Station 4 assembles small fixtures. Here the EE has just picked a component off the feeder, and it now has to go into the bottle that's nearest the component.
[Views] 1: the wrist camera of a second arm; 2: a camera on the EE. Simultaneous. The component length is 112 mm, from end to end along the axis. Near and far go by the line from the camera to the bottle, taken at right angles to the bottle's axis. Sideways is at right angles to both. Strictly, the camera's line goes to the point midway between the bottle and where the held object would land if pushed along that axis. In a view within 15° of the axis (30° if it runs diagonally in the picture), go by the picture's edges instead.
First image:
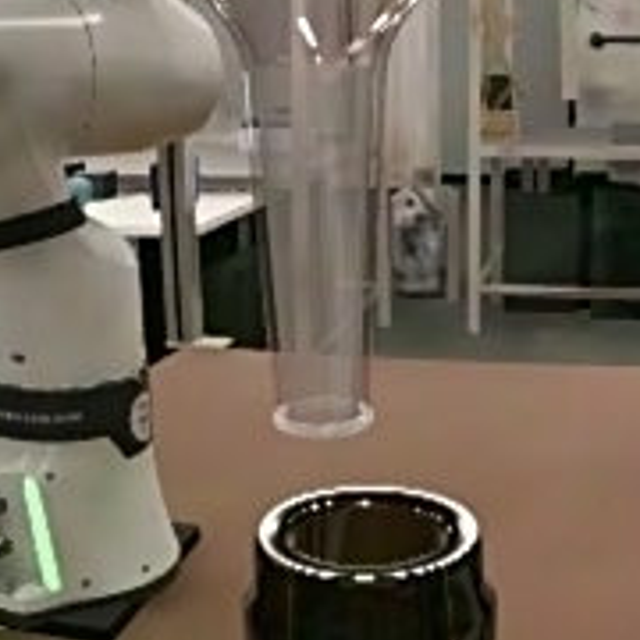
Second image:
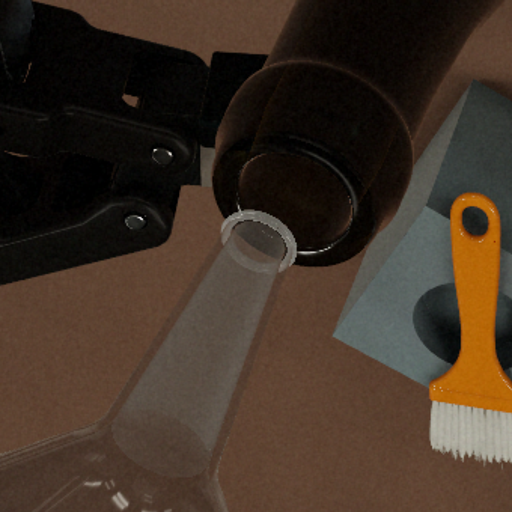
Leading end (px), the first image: (323, 423)
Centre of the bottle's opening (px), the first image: (367, 529)
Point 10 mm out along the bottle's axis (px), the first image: (365, 455)
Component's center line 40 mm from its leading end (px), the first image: (314, 89)
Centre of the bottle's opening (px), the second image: (292, 204)
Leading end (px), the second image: (260, 238)
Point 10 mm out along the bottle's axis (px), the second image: (273, 244)
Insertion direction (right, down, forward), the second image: [0.25, -0.75, 0.62]
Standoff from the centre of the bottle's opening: 14 mm
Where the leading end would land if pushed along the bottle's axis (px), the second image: (288, 180)
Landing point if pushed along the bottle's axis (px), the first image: (327, 531)
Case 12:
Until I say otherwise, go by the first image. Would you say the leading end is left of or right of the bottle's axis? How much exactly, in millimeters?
Left, 5 mm
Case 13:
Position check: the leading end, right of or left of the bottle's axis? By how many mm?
Left, 5 mm
